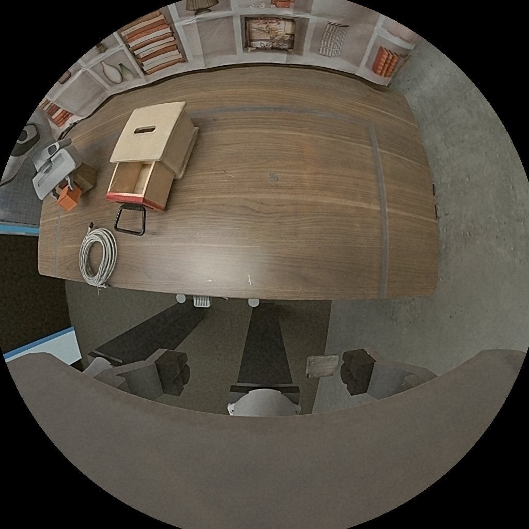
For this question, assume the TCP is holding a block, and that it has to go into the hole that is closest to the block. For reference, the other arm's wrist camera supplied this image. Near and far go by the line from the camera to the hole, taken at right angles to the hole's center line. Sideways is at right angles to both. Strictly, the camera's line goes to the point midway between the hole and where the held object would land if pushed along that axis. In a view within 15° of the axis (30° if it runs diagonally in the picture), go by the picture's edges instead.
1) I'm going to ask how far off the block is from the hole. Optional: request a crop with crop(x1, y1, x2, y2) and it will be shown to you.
crop(20, 140, 120, 240)
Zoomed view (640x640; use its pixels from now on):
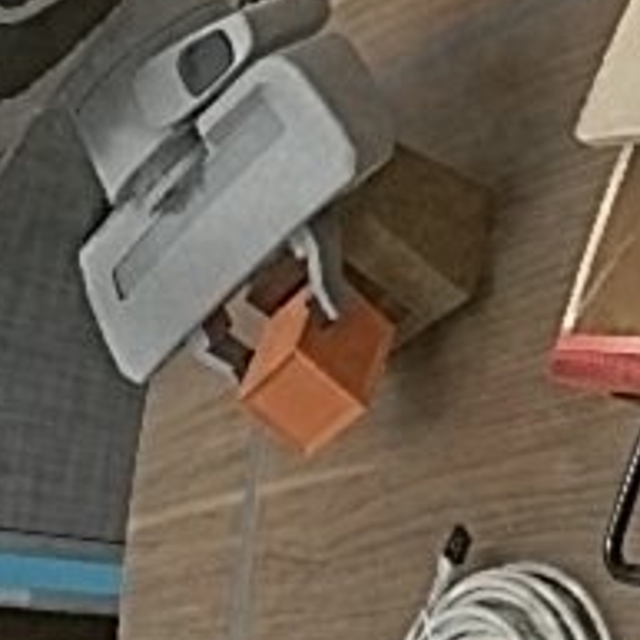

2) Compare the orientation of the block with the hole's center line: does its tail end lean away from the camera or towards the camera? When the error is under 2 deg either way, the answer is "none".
Towards

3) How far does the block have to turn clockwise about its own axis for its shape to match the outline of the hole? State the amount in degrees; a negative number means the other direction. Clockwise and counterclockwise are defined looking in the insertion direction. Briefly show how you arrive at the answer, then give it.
Across its leading end, its midline runs from x=297, y=292 to x=364, y=353
Matched to the hole, that would run from x=297, y=293 to x=365, y=353
So it's rolled about 1° clockwise
Answer: -1

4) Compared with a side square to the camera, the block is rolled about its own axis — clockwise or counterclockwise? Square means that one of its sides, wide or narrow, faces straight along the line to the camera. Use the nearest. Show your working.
Across its leading end, its midline runs from x=297, y=292 to x=364, y=353
Square to the camera, that would run from x=288, y=306 to x=374, y=341
So it's rolled about 23° clockwise
Answer: Clockwise

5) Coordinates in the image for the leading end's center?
x=331, y=323

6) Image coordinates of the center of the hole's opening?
x=342, y=307

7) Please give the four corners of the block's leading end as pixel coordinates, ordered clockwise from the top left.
x=268, y=320, x=329, y=264, x=396, y=328, x=334, y=379

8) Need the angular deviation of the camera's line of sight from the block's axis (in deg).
46 deg

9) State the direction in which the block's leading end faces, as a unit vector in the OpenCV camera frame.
[-0.31, -0.89, 0.34]

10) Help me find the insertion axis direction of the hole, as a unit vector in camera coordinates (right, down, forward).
[-0.19, -0.95, 0.25]

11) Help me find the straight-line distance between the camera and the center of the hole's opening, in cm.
70.0 cm

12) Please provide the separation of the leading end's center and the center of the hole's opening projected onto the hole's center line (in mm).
10.6 mm

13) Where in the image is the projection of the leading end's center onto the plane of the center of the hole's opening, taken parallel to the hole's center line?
x=337, y=306

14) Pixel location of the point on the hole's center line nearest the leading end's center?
x=335, y=324

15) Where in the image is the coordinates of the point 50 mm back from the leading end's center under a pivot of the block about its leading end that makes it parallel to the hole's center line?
x=302, y=410
